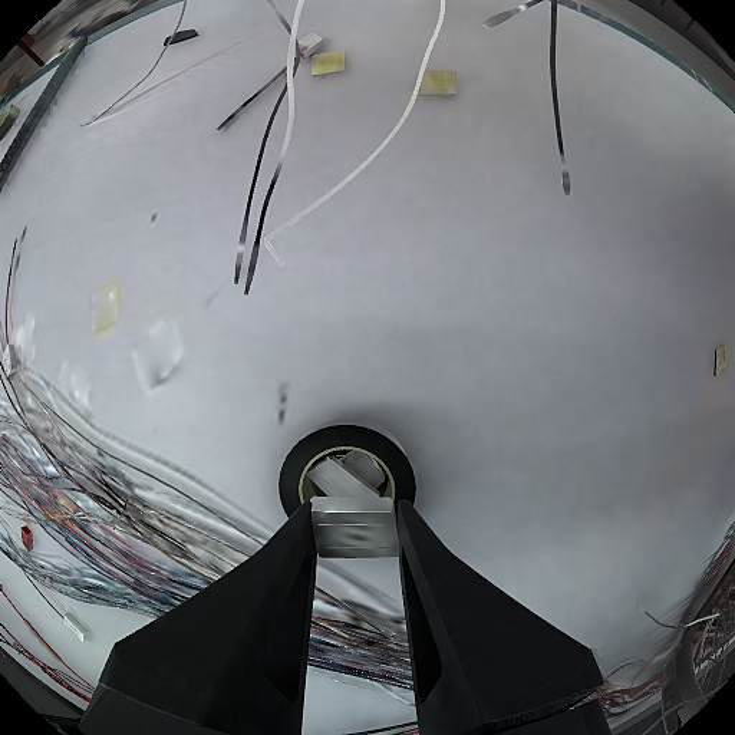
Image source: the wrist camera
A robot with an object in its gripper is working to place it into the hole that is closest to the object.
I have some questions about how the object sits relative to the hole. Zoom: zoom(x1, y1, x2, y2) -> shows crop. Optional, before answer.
zoom(250, 410, 450, 610)
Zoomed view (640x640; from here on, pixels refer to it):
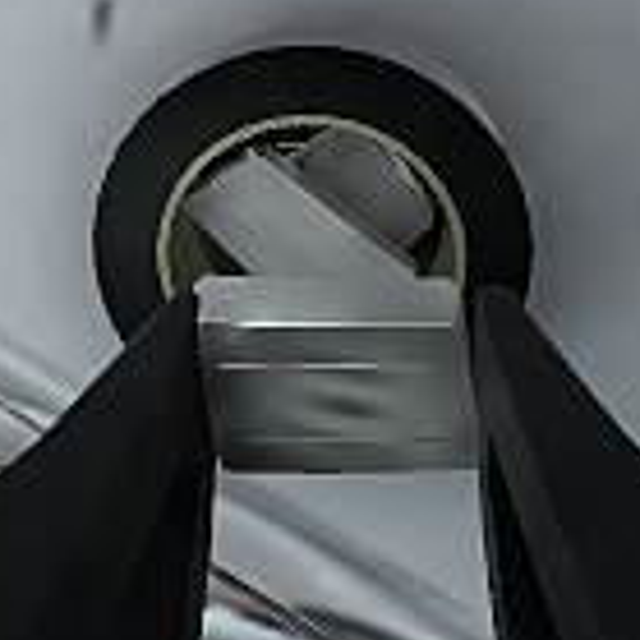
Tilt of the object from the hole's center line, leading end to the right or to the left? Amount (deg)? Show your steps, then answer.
Leading end at x=344, y=351
10 mm back along its center line: x=343, y=414
If it were straight, that would be at x=342, y=395
The difference has a component of 2.7 px to the right
At about 10.52 px/mm, that's 2.7 / 10.52 = 0.3 mm
Its tail end leans asin(0.3 / 10) = 2° that way, so its leading end points to the left
Final answer: Left, 2°
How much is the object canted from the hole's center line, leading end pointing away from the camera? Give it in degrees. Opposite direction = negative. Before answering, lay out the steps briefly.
Leading end at x=344, y=351
10 mm back along its center line: x=343, y=414
If it were straight, that would be at x=342, y=395
The difference has a component of 19.4 px further from the camera
At about 8.83 px/mm, that's 19.4 / 8.83 = 2.2 mm
Its tail end leans asin(2.2 / 10) = 13° that way, so its leading end points nearer to the camera
Final answer: -13
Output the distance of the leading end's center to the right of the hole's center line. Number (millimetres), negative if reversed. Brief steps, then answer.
Leading end at x=344, y=351, hole at x=310, y=264
Gap along the axis ≈ 26.4 mm
Pushed straight in, it lands at x=349, y=263
Its miss has a component of 38.8 px to the right
Scale that way ≈ 7.87 px/mm
Offset = 38.8 / 7.87 = 4.9 mm
Final answer: 4.9
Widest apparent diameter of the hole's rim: 289 px
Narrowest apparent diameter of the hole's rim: 263 px
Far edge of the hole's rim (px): x=298, y=390
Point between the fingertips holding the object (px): x=343, y=335
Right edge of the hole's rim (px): x=456, y=277
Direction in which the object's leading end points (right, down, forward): [-0.01, -0.21, 0.98]
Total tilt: 13°
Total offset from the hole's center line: 5.0 mm
